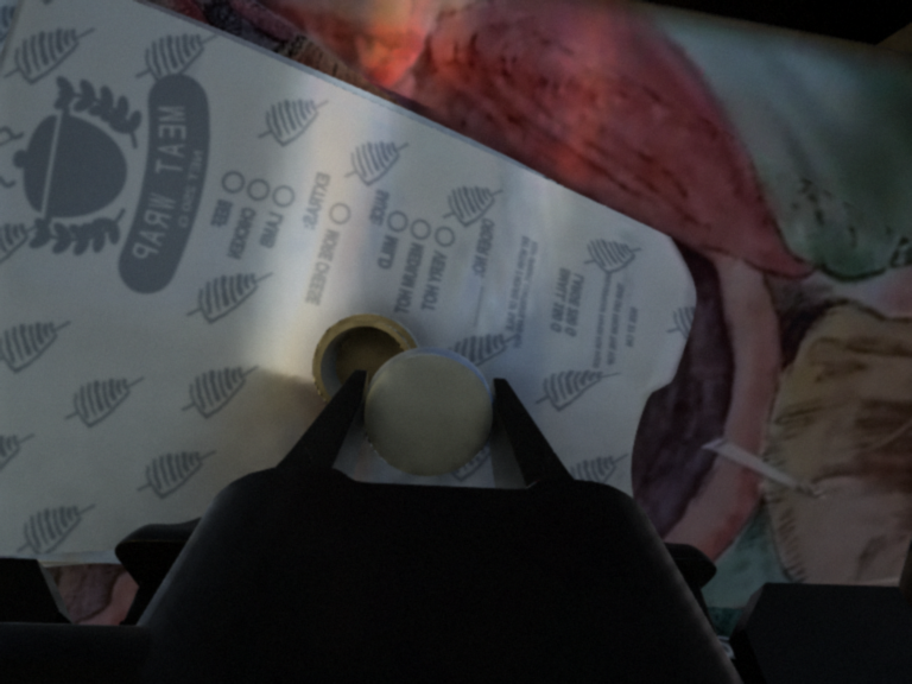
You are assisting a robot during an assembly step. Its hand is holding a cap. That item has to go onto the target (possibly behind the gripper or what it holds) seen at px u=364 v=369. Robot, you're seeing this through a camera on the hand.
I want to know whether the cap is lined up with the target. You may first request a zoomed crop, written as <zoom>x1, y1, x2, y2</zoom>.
<zoom>290, 250, 620, 580</zoom>
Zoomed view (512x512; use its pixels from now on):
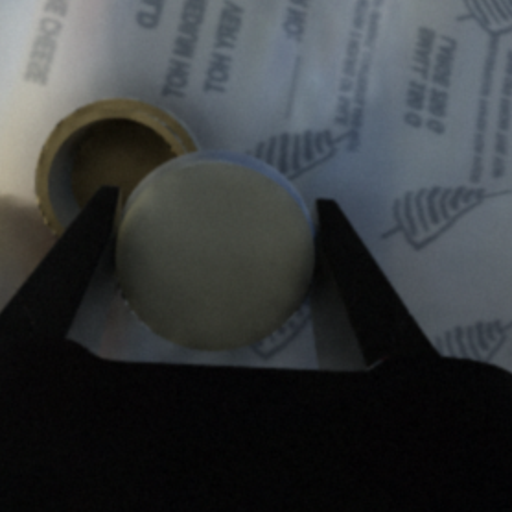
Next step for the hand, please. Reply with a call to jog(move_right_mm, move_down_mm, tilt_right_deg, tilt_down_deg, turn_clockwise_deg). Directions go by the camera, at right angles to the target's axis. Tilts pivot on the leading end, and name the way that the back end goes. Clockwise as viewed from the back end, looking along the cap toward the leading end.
jog(-22.1, -10.5, -1, -11, 0)
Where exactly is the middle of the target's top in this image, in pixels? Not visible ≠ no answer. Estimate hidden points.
(115, 185)
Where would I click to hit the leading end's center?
(215, 244)
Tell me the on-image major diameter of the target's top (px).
155 px
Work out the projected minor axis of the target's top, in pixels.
152 px
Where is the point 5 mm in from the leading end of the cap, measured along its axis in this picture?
(215, 253)
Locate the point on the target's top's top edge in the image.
(115, 107)
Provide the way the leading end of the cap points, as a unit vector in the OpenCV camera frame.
[-0.06, -0.23, 0.97]
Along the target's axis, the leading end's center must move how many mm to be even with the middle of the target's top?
Unclear when looking along the axis: roughly 8 to 27 mm. A side view would help.
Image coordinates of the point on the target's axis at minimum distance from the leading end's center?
(104, 192)
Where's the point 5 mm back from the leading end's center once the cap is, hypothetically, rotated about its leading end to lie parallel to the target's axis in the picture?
(215, 248)
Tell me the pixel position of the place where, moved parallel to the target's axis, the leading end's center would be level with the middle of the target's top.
(216, 232)
